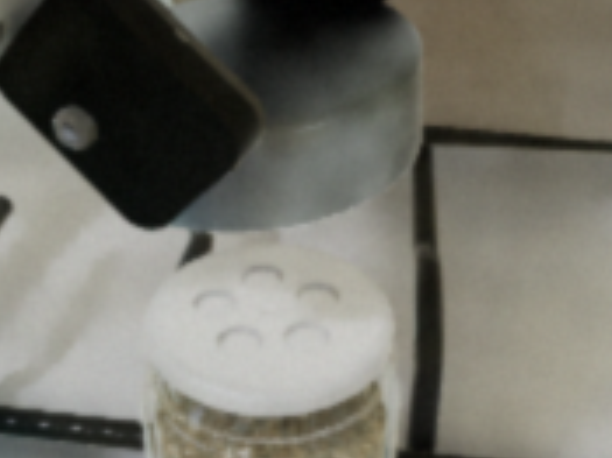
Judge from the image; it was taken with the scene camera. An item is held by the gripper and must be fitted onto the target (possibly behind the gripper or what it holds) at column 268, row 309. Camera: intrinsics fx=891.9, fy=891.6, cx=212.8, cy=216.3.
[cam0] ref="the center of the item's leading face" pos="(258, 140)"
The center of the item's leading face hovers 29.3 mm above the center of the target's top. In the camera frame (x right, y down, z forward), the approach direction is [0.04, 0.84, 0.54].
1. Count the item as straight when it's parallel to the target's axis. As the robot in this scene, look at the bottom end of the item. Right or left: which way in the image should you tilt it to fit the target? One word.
left
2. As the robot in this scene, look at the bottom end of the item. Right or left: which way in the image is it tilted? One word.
right
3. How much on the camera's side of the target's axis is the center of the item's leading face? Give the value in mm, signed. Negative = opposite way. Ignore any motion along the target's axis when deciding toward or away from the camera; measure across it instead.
-1.2
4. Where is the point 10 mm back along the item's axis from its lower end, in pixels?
(250, 75)
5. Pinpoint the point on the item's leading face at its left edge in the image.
(102, 155)
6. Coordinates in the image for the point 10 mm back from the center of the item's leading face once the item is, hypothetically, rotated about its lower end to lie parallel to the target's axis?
(257, 74)
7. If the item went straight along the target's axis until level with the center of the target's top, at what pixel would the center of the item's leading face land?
(261, 304)
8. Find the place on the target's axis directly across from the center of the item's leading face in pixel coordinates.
(266, 143)
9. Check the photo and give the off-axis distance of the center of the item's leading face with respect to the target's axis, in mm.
1.6
